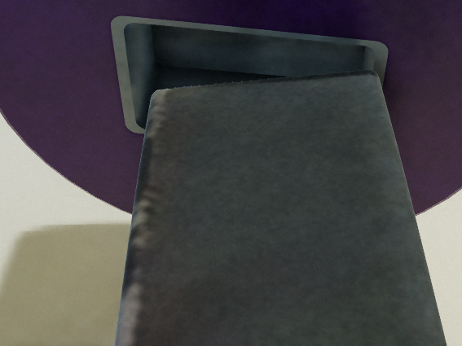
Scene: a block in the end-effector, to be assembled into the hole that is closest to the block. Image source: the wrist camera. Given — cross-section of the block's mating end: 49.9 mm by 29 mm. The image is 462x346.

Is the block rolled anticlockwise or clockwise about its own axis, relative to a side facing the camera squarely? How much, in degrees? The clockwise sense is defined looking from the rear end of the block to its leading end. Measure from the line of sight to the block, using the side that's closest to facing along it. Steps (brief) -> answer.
Across its leading end, its midline runs from (163, 134) to (377, 109)
Square to the camera, that would run from (162, 127) to (377, 116)
So it's rolled about 5° anticlockwise
Answer: 5 degrees anticlockwise

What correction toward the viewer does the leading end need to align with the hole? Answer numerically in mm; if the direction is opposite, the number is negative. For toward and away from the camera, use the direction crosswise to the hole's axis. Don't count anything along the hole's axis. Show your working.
Leading end at (270, 121), hole at (249, 89)
Gap along the axis ≈ 8.1 mm
Pushed straight in, it lands at (273, 95)
Its miss has a component of 3.7 px away from the viewer
Scale that way ≈ 2.99 px/mm
Offset = 3.7 / 2.99 = 1.2 mm
Answer: 1.2

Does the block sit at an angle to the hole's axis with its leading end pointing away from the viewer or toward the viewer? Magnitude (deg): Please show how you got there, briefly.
If it were straight, the block would be seen about 48° from end-on
It's seen about 42° from end-on
Its rear end leans 48 - 42 = 6° toward the viewer, so its leading end points away from the viewer
Answer: 6 degrees away

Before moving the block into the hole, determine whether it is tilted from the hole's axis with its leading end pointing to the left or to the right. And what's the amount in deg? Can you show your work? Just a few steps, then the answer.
Leading end at (270, 121)
50 mm back along its center line: (280, 316)
If it were straight, that would be at (246, 333)
The difference has a component of 30.5 px to the right
At about 5.75 px/mm, that's 30.5 / 5.75 = 5.3 mm
Its rear end leans asin(5.3 / 50) = 6° that way, so its leading end points to the left
Answer: 6 degrees left

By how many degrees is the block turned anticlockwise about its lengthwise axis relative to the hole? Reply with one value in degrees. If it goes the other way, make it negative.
9

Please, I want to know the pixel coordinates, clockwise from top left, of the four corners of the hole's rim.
(122, 21), (378, 44), (360, 148), (135, 128)

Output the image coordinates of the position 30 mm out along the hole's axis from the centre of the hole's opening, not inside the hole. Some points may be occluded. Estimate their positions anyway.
(233, 194)

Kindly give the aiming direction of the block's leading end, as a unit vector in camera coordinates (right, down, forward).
[-0.06, -0.57, 0.82]

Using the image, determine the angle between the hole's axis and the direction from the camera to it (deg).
46
